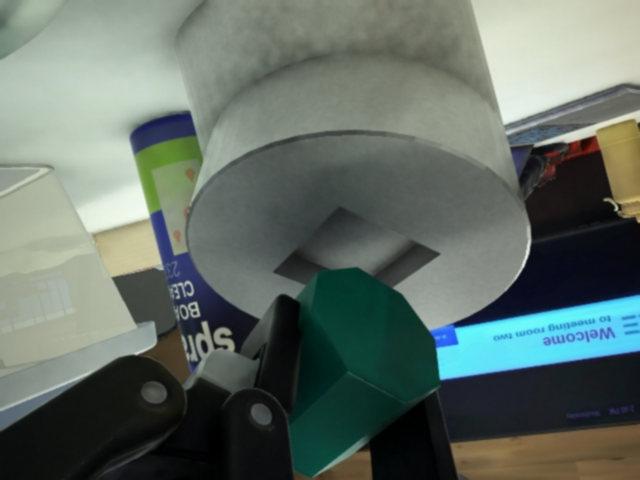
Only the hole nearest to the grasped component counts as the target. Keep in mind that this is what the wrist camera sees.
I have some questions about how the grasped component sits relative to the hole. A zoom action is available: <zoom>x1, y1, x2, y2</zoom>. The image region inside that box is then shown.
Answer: <zoom>170, 110, 540, 480</zoom>
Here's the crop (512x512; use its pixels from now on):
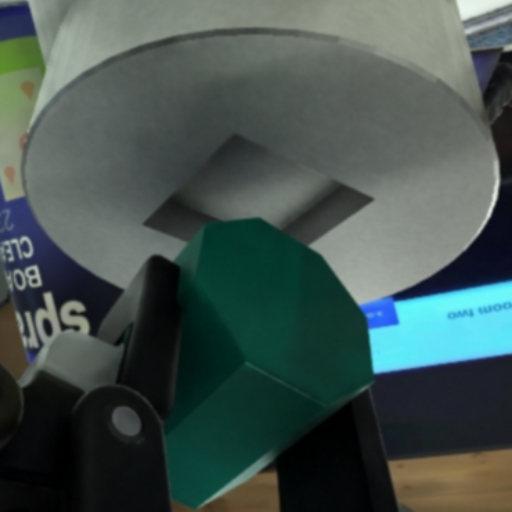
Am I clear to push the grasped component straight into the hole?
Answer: Not yet. Tilt the grasped component's back end 3 deg to the right and 18 deg further from the camera, pivoting on its leading end. Shift the grasped component 4 mm to the right. Then slide it straight in.
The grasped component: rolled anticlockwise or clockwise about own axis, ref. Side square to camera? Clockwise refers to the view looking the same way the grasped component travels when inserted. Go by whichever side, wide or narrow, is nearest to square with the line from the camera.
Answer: Clockwise
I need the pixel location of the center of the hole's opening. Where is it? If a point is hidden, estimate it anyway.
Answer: (253, 212)
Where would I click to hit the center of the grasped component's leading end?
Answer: (235, 292)
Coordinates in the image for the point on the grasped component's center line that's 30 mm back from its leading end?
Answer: (221, 405)
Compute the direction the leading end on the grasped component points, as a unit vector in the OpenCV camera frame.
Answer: [0.11, -0.55, 0.83]
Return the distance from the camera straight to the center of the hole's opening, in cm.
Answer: 16.3 cm
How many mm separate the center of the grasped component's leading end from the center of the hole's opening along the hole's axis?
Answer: 22 mm
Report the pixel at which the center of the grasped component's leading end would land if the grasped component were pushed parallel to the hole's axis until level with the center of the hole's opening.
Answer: (238, 211)
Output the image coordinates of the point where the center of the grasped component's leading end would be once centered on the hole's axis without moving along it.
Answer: (251, 294)
